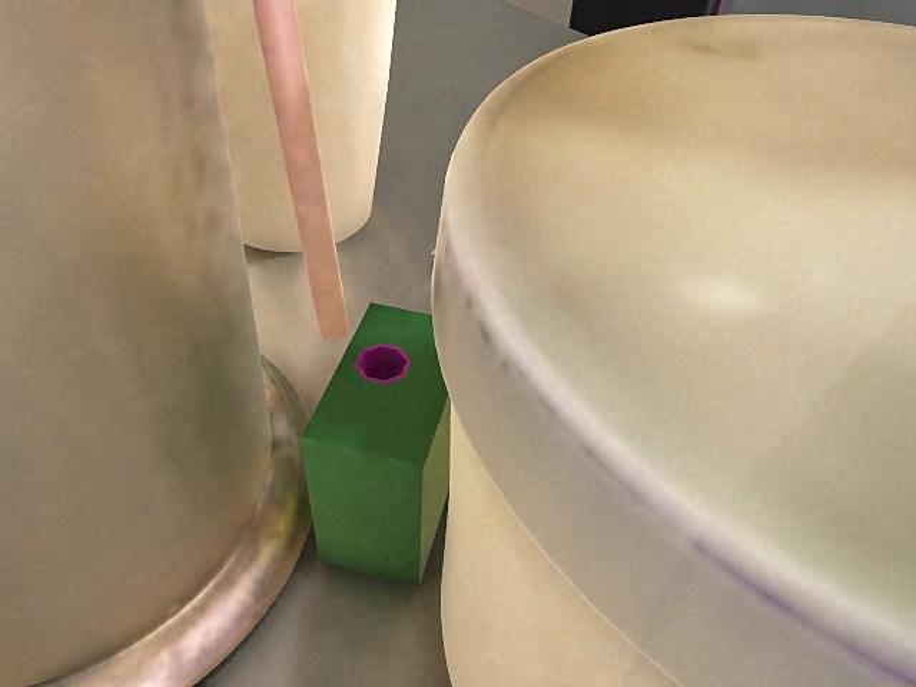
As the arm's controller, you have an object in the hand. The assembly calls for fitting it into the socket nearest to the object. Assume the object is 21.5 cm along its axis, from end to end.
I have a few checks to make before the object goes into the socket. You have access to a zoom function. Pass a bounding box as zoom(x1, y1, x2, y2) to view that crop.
zoom(220, 220, 460, 460)
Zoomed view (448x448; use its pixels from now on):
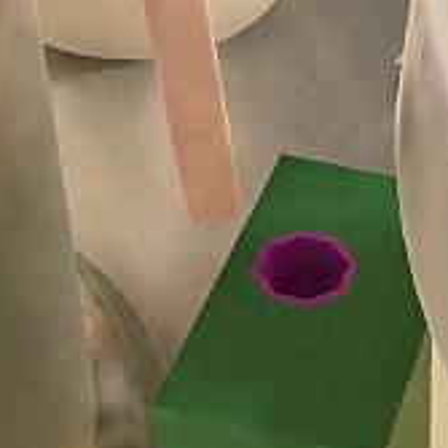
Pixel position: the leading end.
(213, 208)
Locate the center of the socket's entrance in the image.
(304, 267)
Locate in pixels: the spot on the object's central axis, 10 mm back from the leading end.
(200, 134)
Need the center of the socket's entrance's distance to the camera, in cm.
14.3 cm
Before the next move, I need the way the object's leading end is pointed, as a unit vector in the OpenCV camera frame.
[0.01, 0.71, 0.70]
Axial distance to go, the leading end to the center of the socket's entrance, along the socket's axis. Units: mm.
6 mm
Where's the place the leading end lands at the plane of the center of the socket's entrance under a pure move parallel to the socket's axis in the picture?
(217, 251)
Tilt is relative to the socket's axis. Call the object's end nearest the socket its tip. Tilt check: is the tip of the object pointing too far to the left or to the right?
right
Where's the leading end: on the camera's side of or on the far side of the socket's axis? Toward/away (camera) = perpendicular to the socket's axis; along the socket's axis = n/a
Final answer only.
far side
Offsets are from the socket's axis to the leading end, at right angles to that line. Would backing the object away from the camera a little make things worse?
Yes
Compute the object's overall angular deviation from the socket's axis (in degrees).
4°
